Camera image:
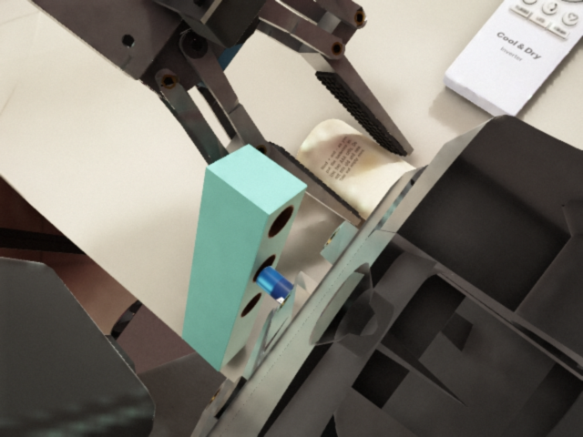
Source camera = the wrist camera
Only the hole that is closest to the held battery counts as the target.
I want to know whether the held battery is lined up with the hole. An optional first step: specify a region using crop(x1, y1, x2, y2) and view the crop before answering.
crop(210, 230, 310, 330)
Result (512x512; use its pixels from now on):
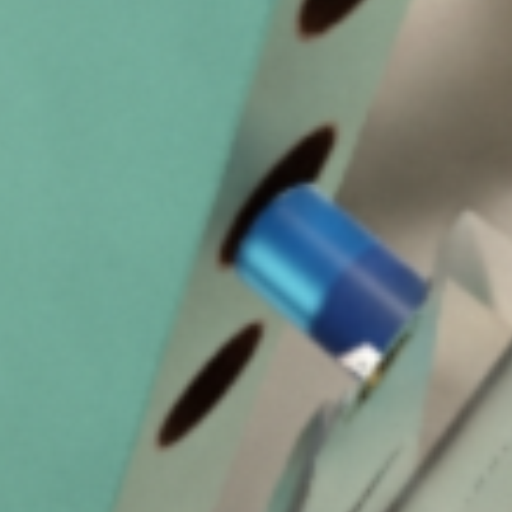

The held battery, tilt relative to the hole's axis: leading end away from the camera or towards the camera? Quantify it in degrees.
away, 4.6°

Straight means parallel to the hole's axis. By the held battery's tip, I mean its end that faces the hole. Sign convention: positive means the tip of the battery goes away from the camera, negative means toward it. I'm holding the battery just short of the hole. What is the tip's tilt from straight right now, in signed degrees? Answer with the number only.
4.6

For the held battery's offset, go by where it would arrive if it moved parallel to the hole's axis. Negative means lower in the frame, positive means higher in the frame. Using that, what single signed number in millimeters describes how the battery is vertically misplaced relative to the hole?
-2.6 mm

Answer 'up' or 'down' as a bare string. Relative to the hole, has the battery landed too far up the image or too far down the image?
down

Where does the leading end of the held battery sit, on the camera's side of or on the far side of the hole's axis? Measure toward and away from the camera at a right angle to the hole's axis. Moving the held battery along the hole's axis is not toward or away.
camera's side

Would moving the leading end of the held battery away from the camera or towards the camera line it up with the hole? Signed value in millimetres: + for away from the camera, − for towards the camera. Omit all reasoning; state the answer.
7.1
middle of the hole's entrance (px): (278, 196)
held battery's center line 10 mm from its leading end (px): (354, 297)
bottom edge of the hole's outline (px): (223, 265)
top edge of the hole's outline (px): (333, 128)
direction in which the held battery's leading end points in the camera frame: [-0.75, -0.56, 0.35]
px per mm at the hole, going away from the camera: 2.7
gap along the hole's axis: 3.0 mm
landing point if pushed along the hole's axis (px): (245, 206)
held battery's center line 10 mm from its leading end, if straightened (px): (357, 297)
